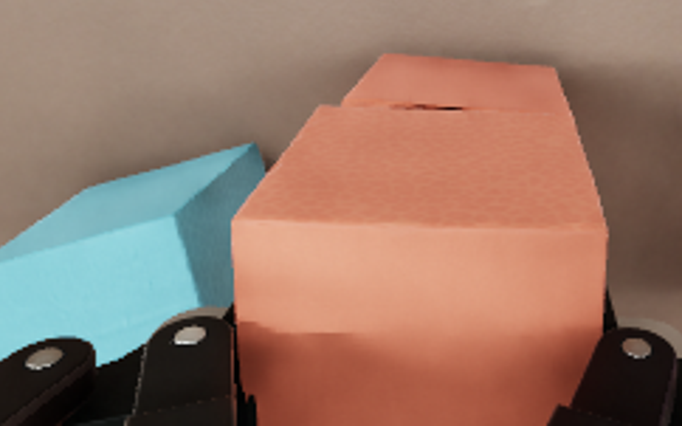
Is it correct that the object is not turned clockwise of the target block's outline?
Yes
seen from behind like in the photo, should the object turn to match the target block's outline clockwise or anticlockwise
clockwise
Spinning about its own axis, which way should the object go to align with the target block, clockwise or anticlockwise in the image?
It should go clockwise.
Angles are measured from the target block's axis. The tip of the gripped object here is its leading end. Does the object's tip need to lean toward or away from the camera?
It needs to lean away from the camera.
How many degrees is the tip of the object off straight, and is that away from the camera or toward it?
3°, toward the camera
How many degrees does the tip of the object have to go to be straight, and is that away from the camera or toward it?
3°, away from the camera
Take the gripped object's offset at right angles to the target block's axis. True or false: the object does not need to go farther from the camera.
False
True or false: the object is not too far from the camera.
True
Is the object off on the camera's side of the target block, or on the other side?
the camera's side
